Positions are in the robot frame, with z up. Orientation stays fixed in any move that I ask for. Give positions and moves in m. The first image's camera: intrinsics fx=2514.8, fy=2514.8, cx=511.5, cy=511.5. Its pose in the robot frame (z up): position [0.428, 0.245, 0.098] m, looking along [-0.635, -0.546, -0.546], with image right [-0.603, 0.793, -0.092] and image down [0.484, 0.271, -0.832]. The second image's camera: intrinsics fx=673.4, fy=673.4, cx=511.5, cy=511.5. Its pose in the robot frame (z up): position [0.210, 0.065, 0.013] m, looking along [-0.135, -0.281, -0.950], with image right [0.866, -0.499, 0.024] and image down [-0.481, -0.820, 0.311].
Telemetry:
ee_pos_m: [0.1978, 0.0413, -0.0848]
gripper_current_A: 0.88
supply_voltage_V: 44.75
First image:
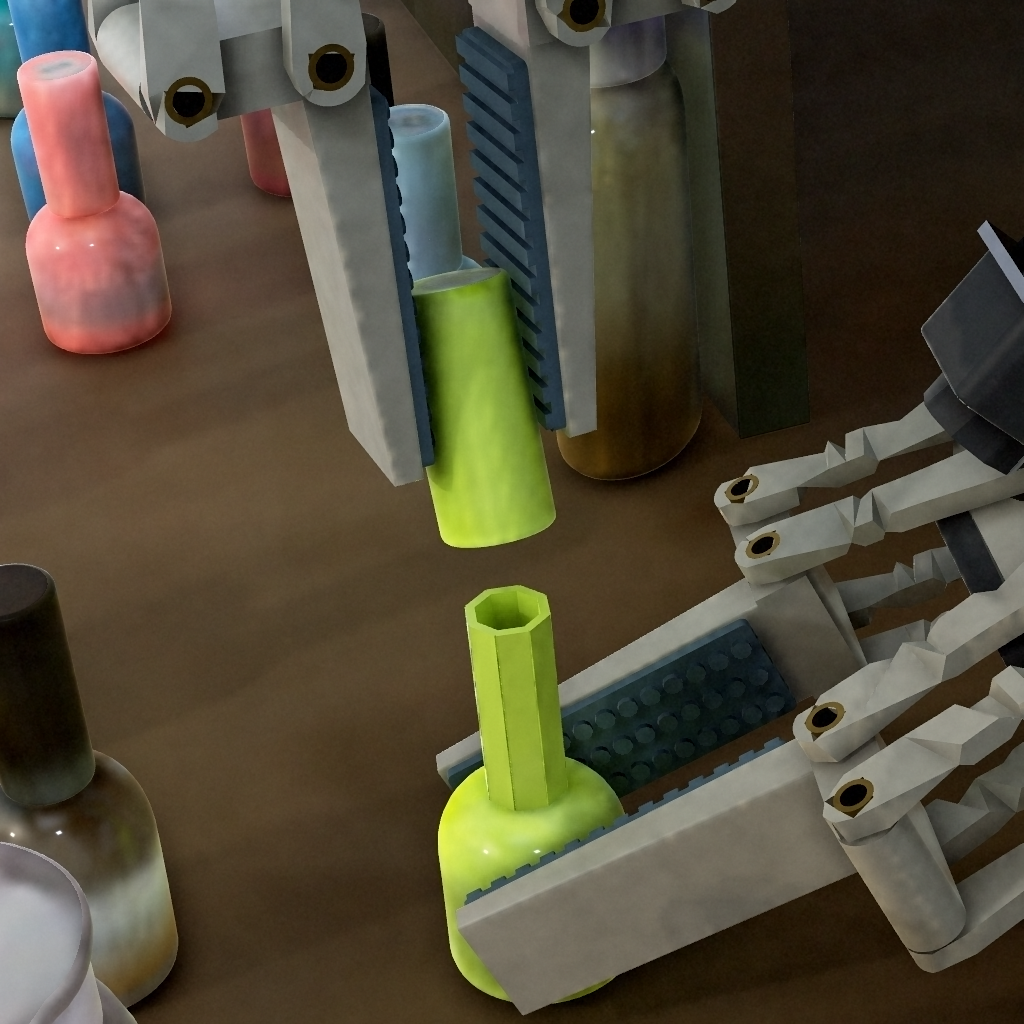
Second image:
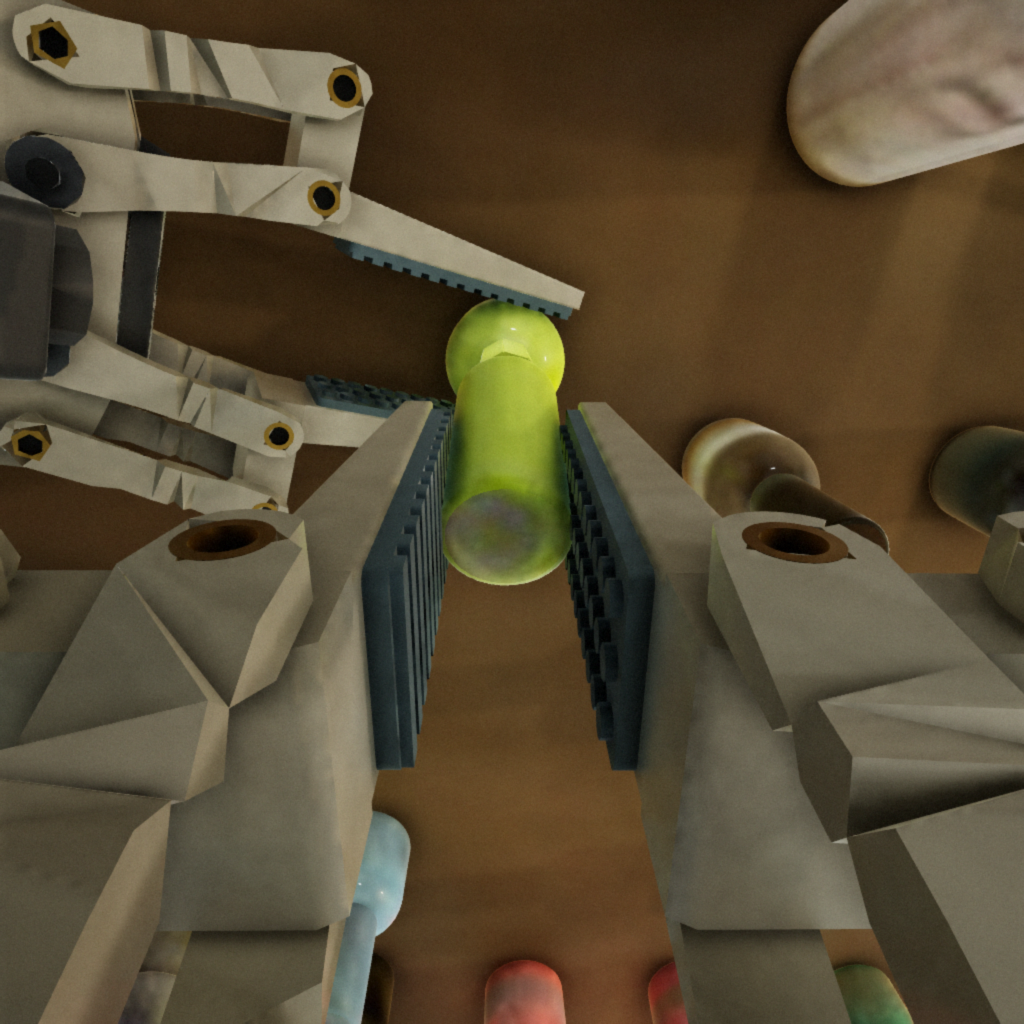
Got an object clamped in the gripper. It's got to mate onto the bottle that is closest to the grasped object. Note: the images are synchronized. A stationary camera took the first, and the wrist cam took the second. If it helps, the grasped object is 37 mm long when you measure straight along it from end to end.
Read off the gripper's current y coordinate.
0.0413

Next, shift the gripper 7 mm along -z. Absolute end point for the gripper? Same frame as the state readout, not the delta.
[0.1978, 0.0413, -0.0918]

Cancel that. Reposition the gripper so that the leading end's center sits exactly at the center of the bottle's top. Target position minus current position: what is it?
[0.0006, 0.0003, -0.0135]

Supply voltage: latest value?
44.75 V
